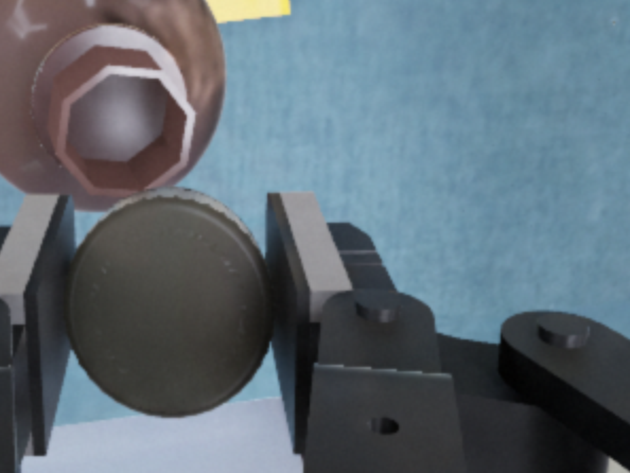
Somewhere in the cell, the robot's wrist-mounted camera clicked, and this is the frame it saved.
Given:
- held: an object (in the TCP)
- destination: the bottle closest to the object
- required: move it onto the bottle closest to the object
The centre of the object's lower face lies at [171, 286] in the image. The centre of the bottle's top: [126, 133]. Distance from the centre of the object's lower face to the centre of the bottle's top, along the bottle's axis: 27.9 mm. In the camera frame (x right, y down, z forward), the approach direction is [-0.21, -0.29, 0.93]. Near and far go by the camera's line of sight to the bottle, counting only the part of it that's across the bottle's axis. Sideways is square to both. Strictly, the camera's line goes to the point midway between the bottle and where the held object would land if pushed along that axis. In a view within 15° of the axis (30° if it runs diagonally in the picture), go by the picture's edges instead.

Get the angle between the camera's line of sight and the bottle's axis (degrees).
20°
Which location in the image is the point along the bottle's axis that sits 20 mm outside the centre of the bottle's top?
[149, 171]
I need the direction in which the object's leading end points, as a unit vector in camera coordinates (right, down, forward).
[0.03, 0.01, 1.00]
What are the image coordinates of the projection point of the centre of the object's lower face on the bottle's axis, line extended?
[160, 189]
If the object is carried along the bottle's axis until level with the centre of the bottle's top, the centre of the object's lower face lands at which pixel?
[137, 218]
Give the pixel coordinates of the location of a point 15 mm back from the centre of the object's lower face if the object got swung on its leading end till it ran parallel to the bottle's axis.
[195, 333]
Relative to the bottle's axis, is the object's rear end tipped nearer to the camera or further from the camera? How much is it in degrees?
Nearer, 22°
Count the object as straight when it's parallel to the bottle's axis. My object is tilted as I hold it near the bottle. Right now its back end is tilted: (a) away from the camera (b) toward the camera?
b
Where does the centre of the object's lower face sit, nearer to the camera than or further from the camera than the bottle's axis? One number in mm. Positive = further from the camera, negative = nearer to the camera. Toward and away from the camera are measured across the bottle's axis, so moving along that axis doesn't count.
15
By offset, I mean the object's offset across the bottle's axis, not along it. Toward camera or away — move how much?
15 mm toward the camera.
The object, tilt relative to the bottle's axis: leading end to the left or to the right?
Right
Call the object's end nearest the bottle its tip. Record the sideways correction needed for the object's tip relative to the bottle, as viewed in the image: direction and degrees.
Left, 4°
